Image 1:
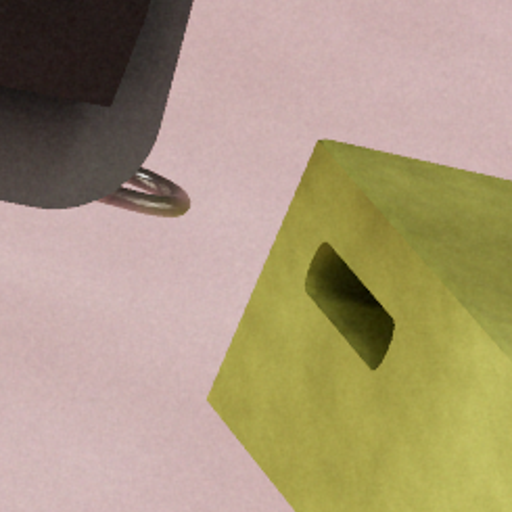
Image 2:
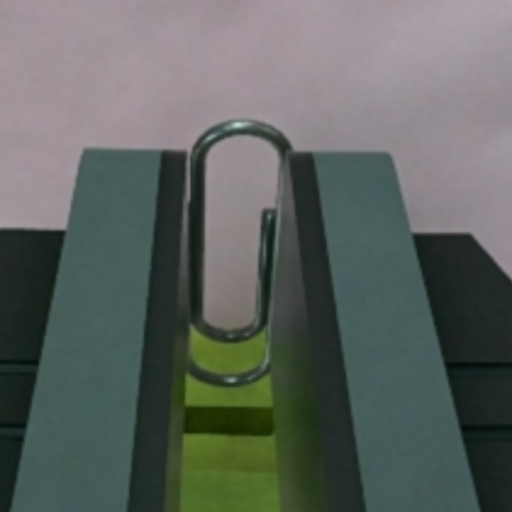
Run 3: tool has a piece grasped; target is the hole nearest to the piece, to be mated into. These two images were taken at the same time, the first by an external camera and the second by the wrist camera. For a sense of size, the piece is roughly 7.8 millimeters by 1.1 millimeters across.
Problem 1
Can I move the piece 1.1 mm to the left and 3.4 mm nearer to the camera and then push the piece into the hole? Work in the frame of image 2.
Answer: No. That move goes the wrong way. Tilt the piece's tail end 12 deg to the left and 4 deg further from the camera, pivoting on its leading end. Roll it 9 deg clockwise, as seen from its tail end. Move the piece 1.1 mm to the left and 3.4 mm further from the camera. Then slide it straight in.
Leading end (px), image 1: [188, 202]
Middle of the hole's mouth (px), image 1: [349, 305]
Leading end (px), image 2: [226, 384]
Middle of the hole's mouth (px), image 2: [225, 420]
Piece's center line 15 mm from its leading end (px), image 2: [231, 261]
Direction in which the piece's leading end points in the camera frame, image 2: [-0.03, 0.77, 0.64]
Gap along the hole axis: 9.3 mm
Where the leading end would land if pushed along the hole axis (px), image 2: [247, 447]
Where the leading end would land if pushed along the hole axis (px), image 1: [349, 237]
